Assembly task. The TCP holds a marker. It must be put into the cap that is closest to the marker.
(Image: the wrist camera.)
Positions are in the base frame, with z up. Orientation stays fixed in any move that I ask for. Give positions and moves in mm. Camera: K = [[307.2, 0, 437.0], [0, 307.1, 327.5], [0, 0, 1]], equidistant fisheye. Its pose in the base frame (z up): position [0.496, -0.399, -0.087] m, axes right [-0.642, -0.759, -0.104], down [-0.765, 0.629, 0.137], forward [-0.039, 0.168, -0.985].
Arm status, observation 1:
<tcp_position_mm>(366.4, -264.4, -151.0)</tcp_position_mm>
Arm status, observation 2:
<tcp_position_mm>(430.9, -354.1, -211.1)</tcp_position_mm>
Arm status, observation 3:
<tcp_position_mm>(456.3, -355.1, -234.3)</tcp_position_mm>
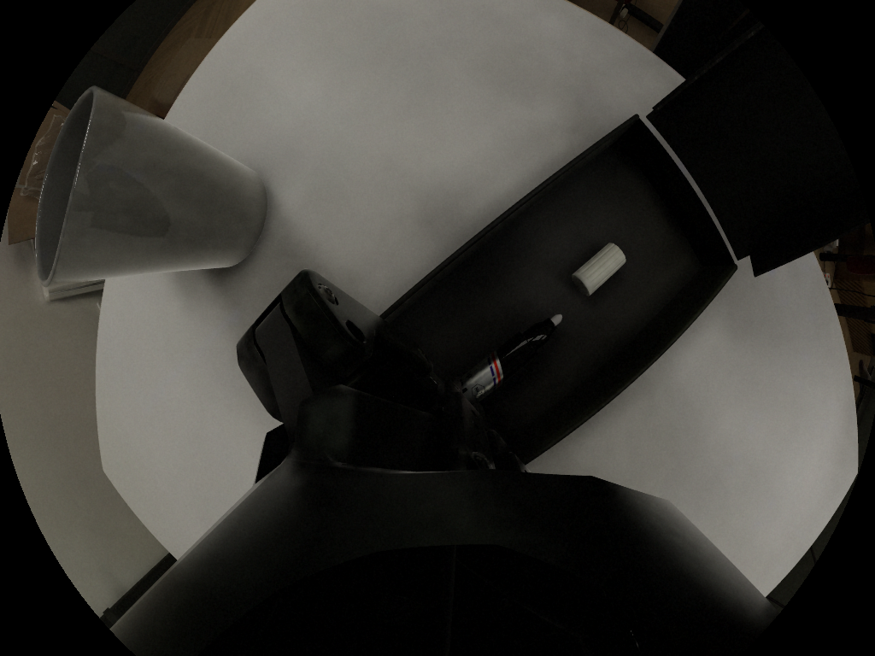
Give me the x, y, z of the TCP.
(456.3, -355.1, -234.3)
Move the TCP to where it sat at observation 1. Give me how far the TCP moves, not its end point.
(-89.9, 90.7, 83.3)
